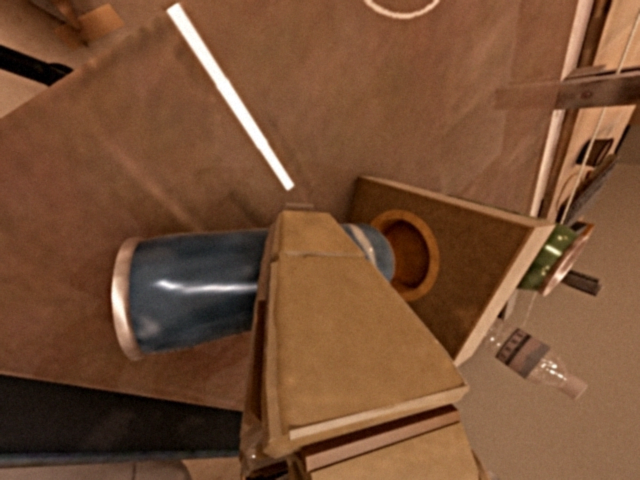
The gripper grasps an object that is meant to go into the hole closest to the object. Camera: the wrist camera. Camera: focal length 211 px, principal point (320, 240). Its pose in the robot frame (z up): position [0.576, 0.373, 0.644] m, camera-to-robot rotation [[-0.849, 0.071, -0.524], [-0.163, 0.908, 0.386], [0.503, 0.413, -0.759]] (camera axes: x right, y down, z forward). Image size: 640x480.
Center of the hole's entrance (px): (394, 255)
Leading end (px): (373, 258)
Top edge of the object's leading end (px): (368, 230)
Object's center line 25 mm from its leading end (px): (344, 263)
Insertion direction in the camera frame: [0.85, -0.07, 0.52]
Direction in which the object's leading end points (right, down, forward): [0.89, -0.08, 0.45]
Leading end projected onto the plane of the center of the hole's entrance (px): (386, 256)

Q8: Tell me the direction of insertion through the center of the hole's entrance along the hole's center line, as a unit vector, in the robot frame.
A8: [-1.00, 0.00, 0.00]

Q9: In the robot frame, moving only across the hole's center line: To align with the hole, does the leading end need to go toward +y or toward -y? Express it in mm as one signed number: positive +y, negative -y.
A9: -4

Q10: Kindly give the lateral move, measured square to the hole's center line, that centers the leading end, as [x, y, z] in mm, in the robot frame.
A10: [0.0, -4.2, 5.6]

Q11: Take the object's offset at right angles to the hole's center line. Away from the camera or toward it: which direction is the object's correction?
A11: Toward the camera.

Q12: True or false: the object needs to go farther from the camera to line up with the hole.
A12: False

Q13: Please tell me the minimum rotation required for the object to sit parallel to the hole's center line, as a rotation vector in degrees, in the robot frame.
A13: [0, -4, -3]

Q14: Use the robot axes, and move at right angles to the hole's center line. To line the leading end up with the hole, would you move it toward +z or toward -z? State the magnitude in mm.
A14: 6 mm +z

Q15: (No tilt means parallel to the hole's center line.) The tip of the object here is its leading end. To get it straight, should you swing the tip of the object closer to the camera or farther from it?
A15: farther
